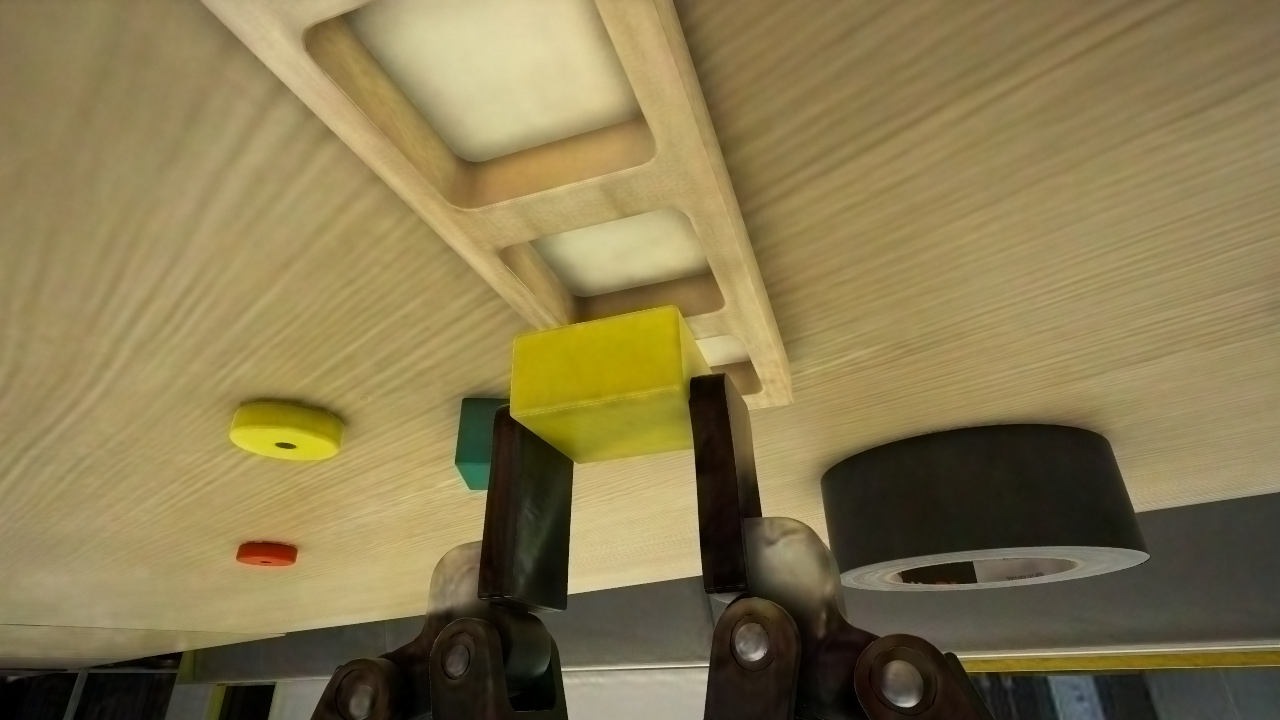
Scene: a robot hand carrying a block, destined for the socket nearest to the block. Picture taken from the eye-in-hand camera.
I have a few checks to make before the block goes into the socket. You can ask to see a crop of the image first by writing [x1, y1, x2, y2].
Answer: [420, 120, 790, 490]
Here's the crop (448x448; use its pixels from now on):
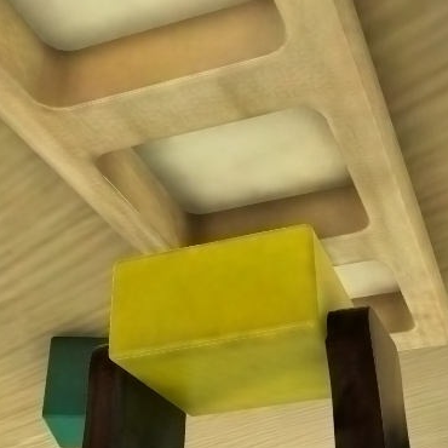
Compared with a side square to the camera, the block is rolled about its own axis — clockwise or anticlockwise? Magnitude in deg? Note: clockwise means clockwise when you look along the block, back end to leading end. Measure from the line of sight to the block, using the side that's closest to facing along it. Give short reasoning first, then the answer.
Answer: Across its leading end, its midline runs from x=154, y=299 to x=335, y=267
Square to the camera, that would run from x=146, y=286 to x=337, y=282
So it's rolled about 19° anticlockwise
=> 19 deg anticlockwise
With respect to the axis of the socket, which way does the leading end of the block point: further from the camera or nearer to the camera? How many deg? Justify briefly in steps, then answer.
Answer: If it were straight, the block would be seen about 63° from end-on
It's seen about 63° from end-on
Its back end leans 63 - 63 = 0°
=> 0 deg
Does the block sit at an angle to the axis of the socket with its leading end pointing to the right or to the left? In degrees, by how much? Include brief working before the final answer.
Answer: Leading end at x=242, y=284
10 mm back along its center line: x=243, y=339
If it were straight, that would be at x=242, y=339
The difference has a component of 1.3 px to the right
At about 6.26 px/mm, that's 1.3 / 6.26 = 0.2 mm
Its back end leans asin(0.2 / 10) = 1° that way, so its leading end points to the left
=> 1 deg left
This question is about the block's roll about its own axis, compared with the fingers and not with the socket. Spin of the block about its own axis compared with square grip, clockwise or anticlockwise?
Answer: Clockwise
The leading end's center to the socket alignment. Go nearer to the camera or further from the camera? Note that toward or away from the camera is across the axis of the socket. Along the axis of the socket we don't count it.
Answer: Further
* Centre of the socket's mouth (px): x=241, y=196
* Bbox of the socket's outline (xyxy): [86, 102, 374, 265]
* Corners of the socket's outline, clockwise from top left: x=86, y=157, x=319, y=102, x=374, y=230, x=185, y=265
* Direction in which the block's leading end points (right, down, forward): [-0.03, -0.89, 0.45]
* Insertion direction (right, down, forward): [-0.01, -0.89, 0.45]
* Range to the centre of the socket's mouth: 14.0 cm
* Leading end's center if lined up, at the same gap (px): x=241, y=288
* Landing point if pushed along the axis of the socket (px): x=242, y=191
